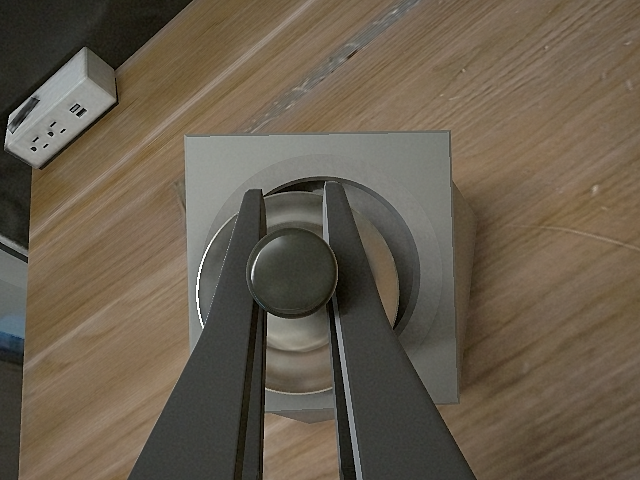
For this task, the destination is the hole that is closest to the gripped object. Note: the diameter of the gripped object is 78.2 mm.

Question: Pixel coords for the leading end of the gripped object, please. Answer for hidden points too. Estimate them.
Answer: (298, 290)
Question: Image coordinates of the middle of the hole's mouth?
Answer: (323, 274)
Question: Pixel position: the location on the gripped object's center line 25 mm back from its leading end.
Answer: (297, 289)
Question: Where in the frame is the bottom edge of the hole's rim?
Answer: (323, 373)
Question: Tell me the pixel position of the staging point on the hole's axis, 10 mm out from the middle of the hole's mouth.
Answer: (324, 276)
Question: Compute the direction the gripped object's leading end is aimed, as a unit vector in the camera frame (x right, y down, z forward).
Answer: [-0.03, 0.12, 0.99]
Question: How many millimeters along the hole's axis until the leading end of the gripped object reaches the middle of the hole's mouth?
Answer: Can't tell exactly when looking along the axis: probably 0 to 21 mm. A look from the side would help.
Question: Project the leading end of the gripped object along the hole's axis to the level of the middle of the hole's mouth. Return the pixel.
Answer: (298, 289)
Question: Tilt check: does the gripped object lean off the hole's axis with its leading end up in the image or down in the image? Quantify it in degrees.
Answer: 6° down
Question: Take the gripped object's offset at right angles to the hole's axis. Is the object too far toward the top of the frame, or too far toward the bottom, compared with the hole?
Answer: Too far toward the bottom
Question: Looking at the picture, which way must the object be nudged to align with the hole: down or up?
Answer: Up
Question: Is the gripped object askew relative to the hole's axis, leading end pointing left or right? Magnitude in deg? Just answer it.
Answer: 2° right
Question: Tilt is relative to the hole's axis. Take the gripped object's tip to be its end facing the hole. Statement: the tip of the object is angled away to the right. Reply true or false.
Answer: true
